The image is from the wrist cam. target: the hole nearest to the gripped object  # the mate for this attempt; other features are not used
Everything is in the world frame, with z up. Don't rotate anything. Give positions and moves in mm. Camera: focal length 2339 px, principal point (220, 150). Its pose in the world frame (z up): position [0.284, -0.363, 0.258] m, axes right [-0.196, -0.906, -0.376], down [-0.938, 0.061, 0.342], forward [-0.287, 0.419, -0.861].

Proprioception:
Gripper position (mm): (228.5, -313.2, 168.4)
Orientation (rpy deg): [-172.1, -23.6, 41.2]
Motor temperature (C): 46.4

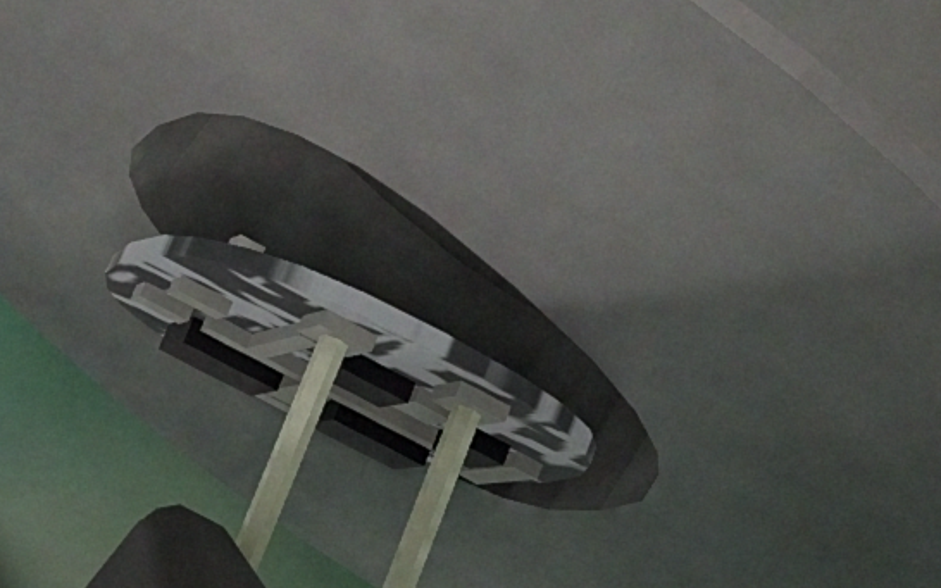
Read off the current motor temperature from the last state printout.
46.4 C
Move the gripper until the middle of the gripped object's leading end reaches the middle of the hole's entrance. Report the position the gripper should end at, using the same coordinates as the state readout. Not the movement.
(227.9, -313.5, 165.9)
